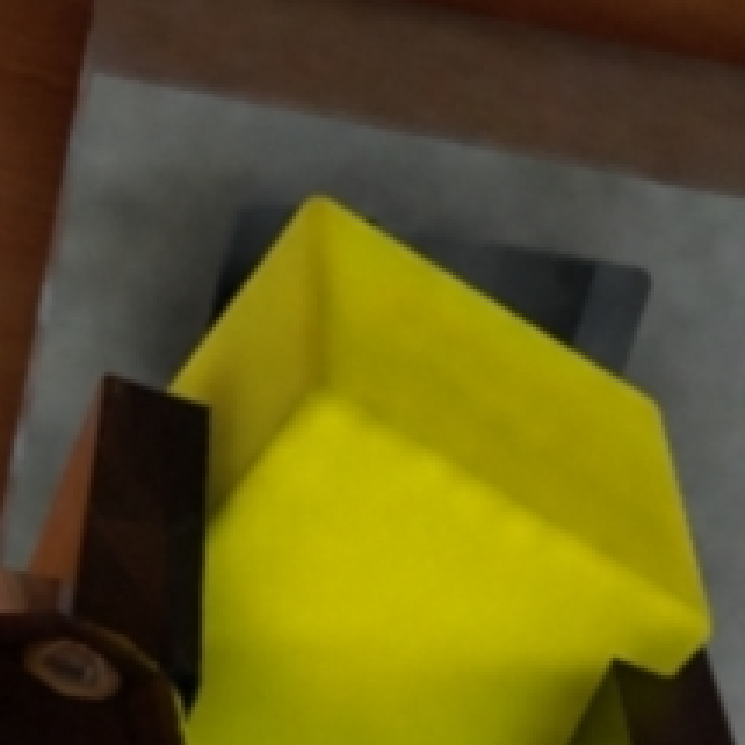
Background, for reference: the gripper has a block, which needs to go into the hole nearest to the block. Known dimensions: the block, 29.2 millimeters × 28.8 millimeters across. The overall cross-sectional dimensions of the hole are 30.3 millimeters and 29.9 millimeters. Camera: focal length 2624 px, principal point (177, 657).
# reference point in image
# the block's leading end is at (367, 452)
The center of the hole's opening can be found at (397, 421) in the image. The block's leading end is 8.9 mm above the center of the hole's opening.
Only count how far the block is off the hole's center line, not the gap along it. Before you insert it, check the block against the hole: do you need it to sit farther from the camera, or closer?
Farther
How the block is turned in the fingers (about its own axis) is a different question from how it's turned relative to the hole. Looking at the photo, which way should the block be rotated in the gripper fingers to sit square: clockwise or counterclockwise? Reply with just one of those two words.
counterclockwise
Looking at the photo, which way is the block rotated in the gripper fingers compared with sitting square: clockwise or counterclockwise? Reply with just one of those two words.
clockwise
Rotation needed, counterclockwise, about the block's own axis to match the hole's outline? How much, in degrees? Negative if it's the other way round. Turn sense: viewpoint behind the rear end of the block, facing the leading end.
22
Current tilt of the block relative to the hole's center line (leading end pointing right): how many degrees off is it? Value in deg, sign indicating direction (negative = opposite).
1
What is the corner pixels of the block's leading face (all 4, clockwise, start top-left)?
(317, 179), (663, 402), (412, 696), (80, 501)
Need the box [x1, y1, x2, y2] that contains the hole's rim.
[156, 191, 655, 631]
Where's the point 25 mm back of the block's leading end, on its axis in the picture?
(376, 644)
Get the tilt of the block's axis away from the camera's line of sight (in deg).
28 degrees
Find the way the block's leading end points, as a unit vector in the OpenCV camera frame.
[0.04, -0.53, 0.84]
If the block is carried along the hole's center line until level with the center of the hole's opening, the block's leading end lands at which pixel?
(363, 395)
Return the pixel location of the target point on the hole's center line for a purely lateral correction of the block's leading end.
(403, 479)
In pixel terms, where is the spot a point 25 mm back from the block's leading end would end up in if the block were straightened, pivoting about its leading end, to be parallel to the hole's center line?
(383, 643)
